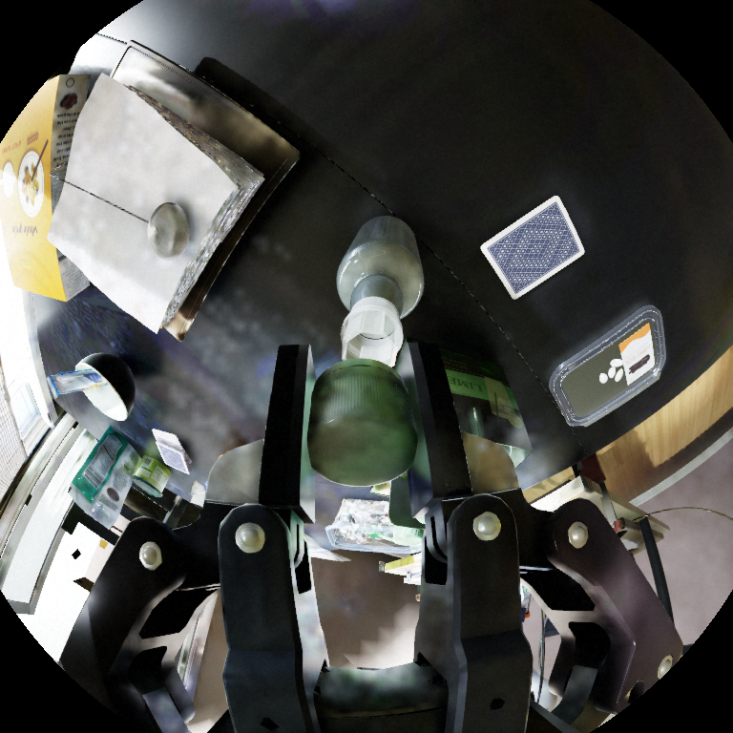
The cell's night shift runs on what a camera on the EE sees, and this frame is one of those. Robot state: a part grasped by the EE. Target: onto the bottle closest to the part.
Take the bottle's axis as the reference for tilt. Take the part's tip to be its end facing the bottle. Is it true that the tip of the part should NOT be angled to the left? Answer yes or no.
yes
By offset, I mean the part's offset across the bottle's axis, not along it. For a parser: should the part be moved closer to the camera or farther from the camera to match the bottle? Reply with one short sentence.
It should be moved farther from the camera.
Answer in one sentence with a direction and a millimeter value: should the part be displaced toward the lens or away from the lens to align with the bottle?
It should be displaced 6.4 mm away from the lens.
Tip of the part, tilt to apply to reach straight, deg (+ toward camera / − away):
6°
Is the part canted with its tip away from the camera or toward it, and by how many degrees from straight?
Tip away from the camera, 6°
